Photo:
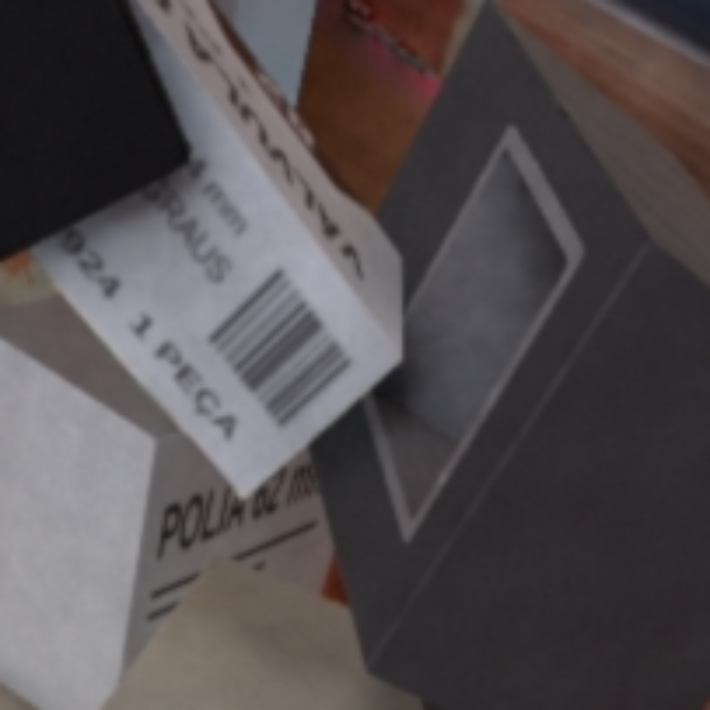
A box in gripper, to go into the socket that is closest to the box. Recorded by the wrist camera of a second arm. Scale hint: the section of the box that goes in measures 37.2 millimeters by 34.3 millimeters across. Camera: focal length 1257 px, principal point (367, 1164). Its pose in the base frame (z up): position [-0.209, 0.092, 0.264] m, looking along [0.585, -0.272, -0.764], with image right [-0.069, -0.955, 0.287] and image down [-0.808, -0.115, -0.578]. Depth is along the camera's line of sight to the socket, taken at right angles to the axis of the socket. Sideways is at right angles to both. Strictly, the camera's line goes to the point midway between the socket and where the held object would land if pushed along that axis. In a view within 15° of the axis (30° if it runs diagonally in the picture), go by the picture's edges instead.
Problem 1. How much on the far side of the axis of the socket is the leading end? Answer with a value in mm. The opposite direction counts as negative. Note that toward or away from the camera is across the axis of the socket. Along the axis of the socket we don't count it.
24.6
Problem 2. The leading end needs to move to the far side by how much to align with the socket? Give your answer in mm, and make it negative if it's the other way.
-24.6
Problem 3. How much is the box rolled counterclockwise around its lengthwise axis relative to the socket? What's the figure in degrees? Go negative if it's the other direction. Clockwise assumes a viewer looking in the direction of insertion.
-6.3
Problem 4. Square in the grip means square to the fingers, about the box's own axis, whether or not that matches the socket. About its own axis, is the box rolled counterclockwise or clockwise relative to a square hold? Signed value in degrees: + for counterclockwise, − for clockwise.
-1.0
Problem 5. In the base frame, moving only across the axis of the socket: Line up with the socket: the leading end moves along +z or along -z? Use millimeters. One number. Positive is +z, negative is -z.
20.4
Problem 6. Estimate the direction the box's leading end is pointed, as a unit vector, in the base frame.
[-0.02, -0.83, -0.56]
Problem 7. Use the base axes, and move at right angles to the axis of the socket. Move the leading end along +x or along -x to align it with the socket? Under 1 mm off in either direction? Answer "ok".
-x
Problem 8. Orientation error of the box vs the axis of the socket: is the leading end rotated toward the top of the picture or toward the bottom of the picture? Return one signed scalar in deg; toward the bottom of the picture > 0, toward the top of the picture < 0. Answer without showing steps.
19.9
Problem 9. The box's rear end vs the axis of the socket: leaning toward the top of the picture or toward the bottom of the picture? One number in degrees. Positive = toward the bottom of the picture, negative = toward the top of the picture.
-19.9
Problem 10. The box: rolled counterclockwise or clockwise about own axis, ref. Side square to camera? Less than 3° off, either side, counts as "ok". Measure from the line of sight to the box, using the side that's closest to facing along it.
Clockwise
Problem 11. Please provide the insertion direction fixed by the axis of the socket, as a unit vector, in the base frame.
[0.10, -0.96, -0.27]
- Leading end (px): (323, 380)
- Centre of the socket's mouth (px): (458, 335)
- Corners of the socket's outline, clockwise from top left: (505, 145), (574, 264), (411, 521), (368, 389)
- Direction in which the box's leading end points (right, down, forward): [0.63, 0.44, 0.65]
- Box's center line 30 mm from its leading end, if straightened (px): (158, 281)
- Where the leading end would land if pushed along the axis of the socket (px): (363, 404)
